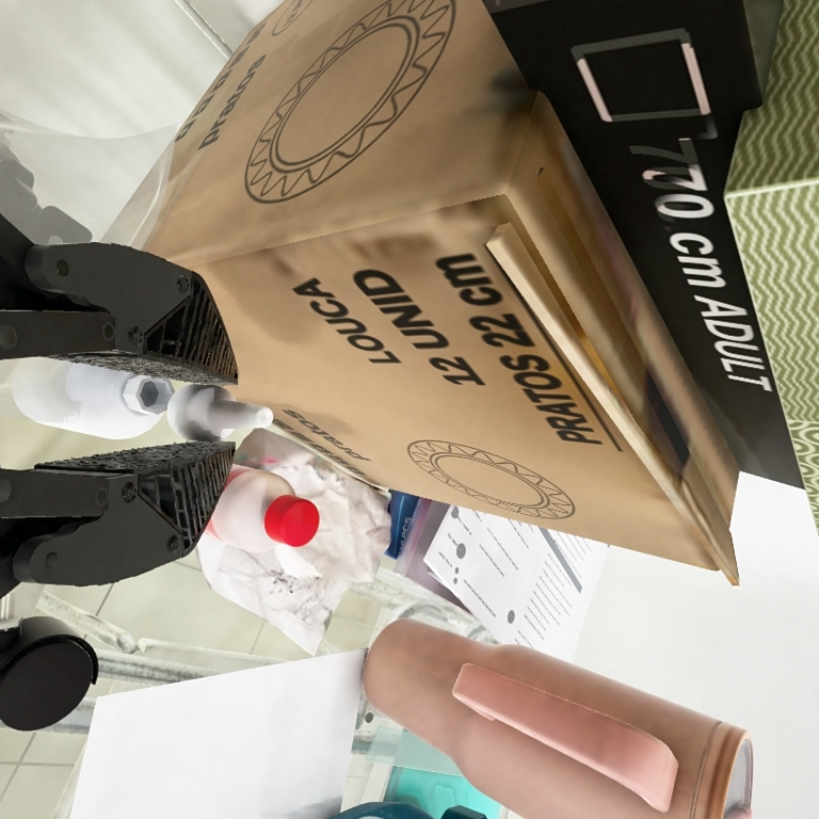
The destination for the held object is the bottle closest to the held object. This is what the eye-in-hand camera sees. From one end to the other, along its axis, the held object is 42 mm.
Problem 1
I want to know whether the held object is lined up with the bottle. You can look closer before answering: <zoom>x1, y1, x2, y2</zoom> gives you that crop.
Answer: <zoom>90, 330, 270, 510</zoom>
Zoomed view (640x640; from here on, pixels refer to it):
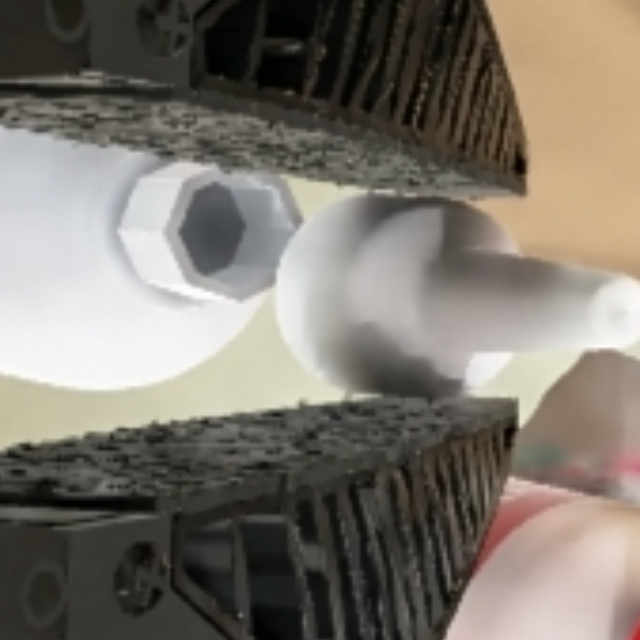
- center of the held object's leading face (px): [367, 293]
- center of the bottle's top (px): [237, 231]
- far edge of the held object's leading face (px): [458, 301]
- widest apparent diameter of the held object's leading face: 201 px
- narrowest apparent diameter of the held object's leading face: 187 px
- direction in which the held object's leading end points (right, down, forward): [-0.76, -0.03, 0.65]
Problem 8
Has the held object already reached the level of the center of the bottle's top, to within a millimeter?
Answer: no
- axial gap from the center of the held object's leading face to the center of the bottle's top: 22.0 mm
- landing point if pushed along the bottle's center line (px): [264, 282]
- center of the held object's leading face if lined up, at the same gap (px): [339, 238]
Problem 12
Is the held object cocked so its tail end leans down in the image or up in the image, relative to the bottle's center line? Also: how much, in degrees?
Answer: up, 1°
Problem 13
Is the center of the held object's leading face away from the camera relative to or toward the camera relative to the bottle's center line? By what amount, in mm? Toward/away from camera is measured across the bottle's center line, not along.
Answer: away, 3.4 mm
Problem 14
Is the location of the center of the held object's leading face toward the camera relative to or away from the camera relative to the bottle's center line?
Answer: away
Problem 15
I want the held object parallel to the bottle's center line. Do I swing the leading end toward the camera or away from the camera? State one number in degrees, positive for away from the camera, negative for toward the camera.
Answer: 1
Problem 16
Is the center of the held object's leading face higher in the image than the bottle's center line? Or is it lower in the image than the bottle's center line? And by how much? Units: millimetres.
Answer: lower, 5.0 mm
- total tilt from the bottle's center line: 2°
